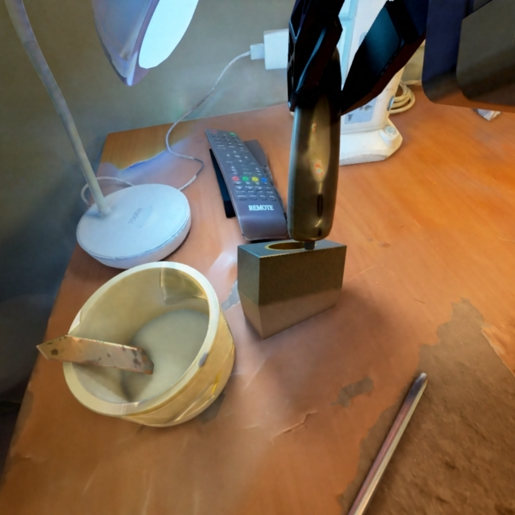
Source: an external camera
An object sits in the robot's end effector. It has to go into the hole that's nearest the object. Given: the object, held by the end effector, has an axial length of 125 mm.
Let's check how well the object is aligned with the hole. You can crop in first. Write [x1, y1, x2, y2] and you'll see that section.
[190, 0, 490, 300]
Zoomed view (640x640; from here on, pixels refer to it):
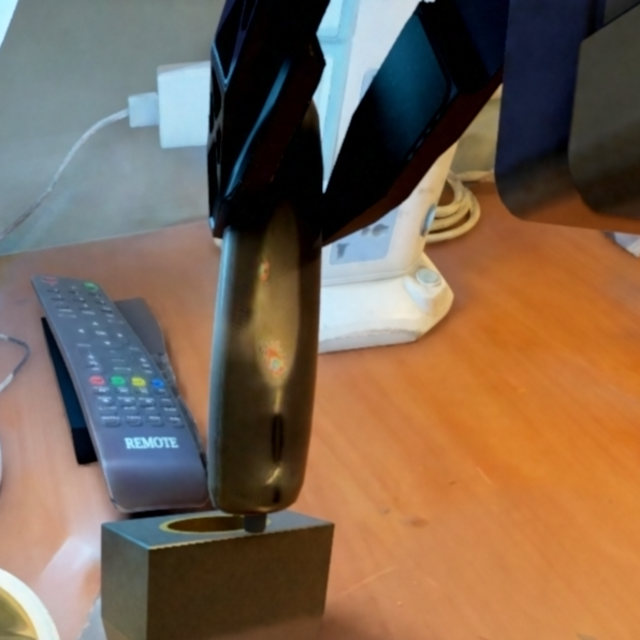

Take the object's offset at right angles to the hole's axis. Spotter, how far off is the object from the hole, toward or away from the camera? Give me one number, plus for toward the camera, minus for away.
+13.9 mm

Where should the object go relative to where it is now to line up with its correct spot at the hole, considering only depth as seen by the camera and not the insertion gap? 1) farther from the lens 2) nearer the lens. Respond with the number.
1

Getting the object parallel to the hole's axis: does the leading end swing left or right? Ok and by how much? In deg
1 degree left

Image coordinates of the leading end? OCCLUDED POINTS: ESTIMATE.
[254, 530]

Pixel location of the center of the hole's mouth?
[216, 523]

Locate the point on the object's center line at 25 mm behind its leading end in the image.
[259, 454]

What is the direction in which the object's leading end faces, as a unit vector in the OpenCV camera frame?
[-0.01, 0.95, 0.31]

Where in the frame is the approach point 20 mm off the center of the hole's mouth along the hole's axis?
[220, 467]

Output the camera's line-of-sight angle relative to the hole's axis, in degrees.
76

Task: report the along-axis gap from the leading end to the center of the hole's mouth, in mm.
1.8

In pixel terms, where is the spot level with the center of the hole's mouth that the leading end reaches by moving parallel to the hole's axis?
[253, 535]
